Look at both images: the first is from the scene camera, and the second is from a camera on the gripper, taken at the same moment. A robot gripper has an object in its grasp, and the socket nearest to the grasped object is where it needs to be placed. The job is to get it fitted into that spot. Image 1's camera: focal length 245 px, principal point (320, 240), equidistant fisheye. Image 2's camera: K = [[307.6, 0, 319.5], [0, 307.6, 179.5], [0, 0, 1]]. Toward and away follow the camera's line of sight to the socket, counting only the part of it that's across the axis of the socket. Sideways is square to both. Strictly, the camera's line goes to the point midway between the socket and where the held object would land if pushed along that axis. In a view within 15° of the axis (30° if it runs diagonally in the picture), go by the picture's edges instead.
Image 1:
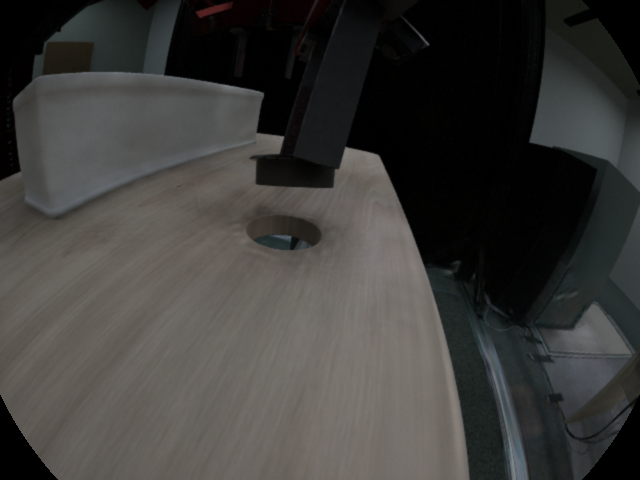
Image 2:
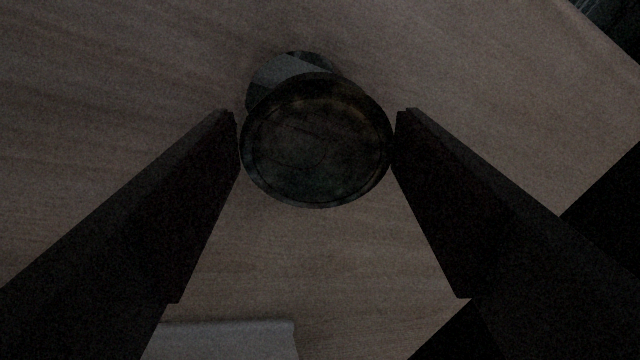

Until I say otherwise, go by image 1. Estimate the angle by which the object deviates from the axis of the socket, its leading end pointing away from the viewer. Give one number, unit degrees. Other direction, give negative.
-14.0
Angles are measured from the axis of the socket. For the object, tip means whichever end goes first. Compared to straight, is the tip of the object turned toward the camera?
Yes
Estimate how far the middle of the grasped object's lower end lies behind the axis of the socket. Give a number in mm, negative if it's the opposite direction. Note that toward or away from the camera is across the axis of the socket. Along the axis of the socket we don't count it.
0.1
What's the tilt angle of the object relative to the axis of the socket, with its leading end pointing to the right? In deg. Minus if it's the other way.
4.5
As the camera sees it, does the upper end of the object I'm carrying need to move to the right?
Yes
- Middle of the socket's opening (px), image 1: (284, 229)
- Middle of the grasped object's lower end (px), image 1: (294, 185)
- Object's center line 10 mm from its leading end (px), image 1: (295, 166)
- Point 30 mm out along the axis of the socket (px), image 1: (290, 180)
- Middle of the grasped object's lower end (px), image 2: (317, 130)
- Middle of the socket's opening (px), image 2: (298, 106)
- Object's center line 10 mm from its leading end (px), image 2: (317, 146)
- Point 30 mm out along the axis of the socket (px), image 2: (318, 141)
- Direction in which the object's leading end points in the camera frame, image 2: [-0.02, -0.64, 0.77]
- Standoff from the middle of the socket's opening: 27.5 mm
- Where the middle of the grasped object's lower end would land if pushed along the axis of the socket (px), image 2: (299, 99)
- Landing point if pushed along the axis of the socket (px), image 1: (288, 230)
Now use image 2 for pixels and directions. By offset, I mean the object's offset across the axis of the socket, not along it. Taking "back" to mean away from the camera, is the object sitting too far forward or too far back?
too far forward
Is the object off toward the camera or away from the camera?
toward the camera
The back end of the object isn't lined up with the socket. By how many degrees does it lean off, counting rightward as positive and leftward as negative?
-14.0°
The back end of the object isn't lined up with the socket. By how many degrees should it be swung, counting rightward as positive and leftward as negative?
+14.0°
